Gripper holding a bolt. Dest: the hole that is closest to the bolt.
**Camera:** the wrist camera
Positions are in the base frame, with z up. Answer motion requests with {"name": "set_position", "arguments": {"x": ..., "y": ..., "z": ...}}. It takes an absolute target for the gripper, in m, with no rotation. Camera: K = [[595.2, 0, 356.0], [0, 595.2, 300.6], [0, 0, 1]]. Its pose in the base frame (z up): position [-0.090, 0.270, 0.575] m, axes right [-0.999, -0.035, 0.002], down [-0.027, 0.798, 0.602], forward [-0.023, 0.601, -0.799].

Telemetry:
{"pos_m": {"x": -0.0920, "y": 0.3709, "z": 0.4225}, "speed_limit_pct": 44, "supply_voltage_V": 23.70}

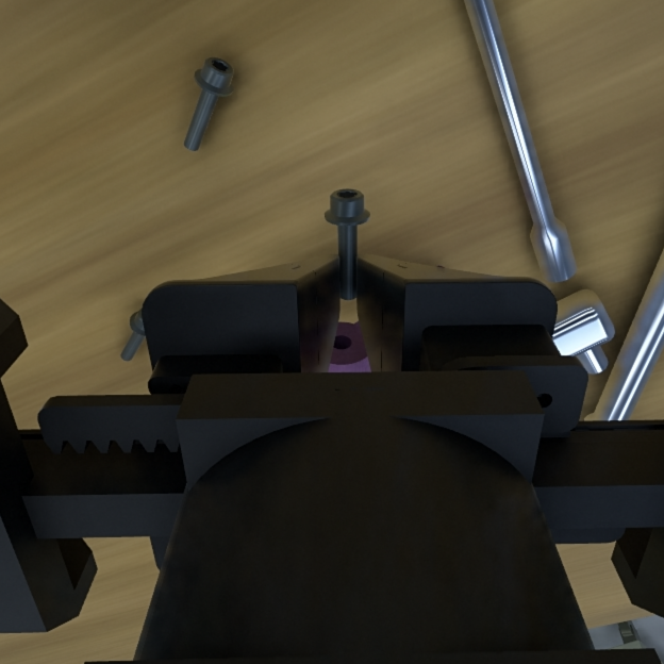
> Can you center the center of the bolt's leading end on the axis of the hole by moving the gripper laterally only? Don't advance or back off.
{"name": "set_position", "arguments": {"x": -0.0901, "y": 0.3709, "z": 0.4156}}

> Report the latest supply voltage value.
23.70 V
